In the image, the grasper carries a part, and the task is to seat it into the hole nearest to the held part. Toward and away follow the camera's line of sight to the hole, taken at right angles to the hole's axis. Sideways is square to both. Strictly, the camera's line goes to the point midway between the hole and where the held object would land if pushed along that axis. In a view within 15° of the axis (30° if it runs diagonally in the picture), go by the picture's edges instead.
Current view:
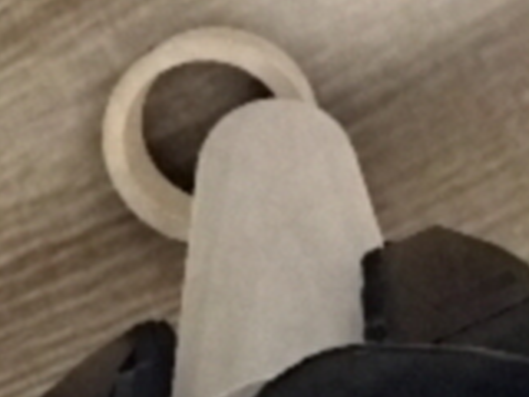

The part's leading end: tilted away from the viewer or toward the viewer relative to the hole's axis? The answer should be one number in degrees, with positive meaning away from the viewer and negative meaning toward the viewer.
-2
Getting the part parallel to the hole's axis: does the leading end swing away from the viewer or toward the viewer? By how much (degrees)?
away, 2°
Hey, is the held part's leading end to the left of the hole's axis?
no
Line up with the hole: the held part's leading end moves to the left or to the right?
left
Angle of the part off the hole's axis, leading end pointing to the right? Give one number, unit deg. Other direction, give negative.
-9
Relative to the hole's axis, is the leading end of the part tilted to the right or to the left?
left
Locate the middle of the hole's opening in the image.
(206, 145)
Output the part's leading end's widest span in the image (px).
159 px
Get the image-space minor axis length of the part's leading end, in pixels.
146 px
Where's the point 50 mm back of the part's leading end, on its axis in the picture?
(289, 299)
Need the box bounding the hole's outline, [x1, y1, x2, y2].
[123, 60, 292, 225]
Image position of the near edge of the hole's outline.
(242, 68)
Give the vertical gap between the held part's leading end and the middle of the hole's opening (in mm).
3 mm
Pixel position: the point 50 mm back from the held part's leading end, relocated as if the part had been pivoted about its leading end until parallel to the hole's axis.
(244, 270)
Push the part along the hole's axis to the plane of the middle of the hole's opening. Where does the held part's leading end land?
(278, 168)
